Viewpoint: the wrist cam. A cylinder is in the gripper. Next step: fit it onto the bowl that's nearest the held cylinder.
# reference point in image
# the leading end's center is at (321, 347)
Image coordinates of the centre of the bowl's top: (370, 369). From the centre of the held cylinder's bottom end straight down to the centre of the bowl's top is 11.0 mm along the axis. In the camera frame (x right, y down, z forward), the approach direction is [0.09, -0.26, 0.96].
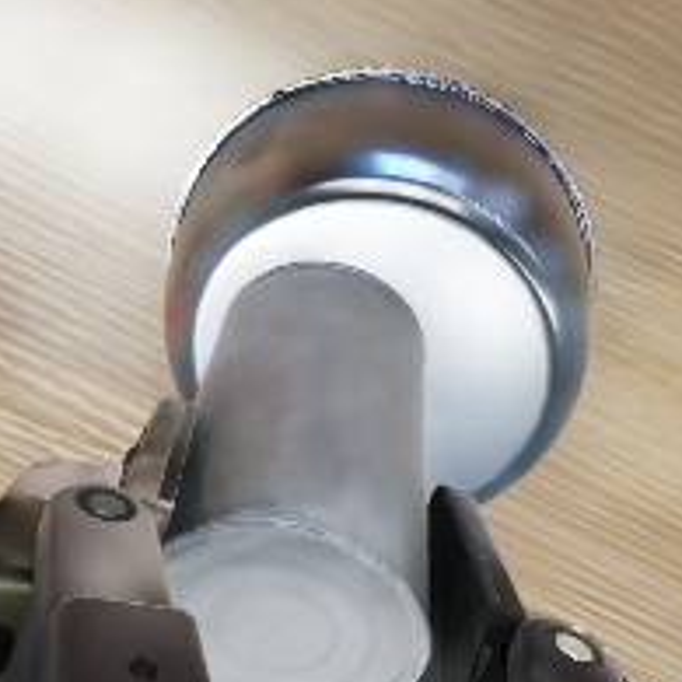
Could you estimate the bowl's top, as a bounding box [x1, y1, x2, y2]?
[184, 191, 563, 528]
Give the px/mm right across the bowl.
4.5
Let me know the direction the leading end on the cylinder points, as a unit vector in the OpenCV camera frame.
[0.10, -0.40, 0.91]
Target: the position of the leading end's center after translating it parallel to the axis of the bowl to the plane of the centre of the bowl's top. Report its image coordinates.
(326, 322)
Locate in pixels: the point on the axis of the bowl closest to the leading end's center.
(367, 397)
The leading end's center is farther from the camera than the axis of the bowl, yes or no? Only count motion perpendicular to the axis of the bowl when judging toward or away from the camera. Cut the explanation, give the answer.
No
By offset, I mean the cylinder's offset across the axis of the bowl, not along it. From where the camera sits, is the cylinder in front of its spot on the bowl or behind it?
in front
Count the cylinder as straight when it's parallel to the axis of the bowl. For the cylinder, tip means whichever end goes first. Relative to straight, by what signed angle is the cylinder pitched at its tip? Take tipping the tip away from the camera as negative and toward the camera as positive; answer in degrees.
+7.9°
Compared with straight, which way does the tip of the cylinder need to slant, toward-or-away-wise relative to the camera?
Away from the camera
